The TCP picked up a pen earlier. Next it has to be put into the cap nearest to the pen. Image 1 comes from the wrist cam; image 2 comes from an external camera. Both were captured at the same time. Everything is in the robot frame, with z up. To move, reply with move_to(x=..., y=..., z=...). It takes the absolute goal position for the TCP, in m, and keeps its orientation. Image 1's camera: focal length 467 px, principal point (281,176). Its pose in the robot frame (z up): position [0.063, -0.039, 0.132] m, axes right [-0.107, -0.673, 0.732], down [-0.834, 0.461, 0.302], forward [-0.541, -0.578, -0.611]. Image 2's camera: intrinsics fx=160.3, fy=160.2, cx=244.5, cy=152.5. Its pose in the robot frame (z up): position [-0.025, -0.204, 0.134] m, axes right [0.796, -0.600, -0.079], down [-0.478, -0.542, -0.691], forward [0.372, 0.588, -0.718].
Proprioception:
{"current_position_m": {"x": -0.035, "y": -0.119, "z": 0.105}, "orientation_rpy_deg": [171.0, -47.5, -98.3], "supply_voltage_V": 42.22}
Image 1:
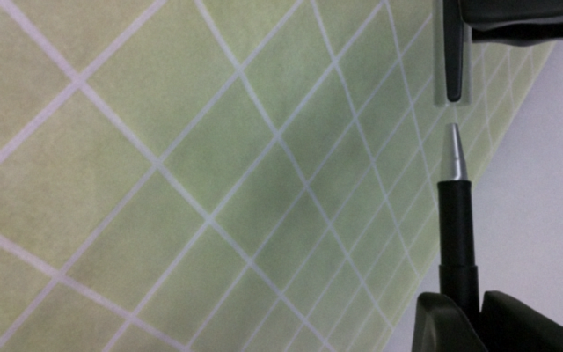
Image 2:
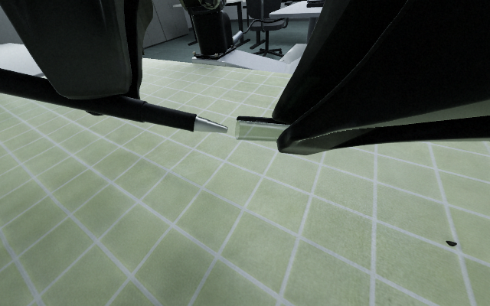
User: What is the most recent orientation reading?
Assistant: [171.0, -47.5, -98.3]
